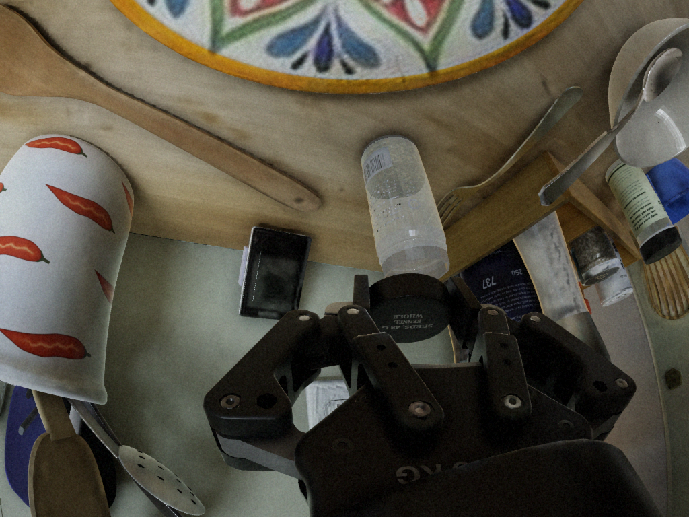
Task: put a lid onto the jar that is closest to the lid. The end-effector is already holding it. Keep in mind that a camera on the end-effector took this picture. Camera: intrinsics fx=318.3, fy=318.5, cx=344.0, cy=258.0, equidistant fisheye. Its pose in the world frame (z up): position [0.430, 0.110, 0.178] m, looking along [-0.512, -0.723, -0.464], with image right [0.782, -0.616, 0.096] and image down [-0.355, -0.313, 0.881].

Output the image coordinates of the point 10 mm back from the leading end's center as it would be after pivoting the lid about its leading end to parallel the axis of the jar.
(408, 319)
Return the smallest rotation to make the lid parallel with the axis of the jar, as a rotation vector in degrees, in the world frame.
[17, -3, 0]
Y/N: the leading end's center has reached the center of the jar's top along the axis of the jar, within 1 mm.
no
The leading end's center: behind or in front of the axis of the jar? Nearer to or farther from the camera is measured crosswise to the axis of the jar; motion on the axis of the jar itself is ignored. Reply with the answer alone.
in front
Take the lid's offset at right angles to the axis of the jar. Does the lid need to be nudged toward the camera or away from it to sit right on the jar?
Away from it
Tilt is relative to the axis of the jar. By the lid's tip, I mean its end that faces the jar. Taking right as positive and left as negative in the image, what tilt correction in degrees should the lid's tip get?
-4°
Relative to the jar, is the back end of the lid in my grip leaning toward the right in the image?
No
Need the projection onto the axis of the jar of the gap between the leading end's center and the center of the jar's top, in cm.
2.1
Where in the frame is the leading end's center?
(405, 301)
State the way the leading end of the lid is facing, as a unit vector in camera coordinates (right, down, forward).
[0.05, -0.73, 0.68]
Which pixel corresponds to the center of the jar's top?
(417, 273)
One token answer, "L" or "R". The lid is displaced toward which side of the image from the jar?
L
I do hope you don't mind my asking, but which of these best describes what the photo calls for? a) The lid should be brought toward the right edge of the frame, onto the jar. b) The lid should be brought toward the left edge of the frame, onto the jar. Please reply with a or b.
a
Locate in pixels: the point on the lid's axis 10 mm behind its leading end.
(407, 317)
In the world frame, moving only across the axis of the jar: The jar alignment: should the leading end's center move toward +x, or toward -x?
+x
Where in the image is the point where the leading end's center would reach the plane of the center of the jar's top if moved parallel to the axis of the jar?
(399, 266)
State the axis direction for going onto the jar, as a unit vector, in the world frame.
[0.00, 0.00, -1.00]
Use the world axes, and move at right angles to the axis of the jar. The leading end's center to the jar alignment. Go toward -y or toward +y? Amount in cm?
1.8 cm -y
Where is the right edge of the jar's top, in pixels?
(449, 266)
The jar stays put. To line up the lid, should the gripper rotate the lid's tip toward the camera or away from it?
Rotate the tip 17° toward the camera.
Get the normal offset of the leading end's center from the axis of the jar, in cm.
1.8
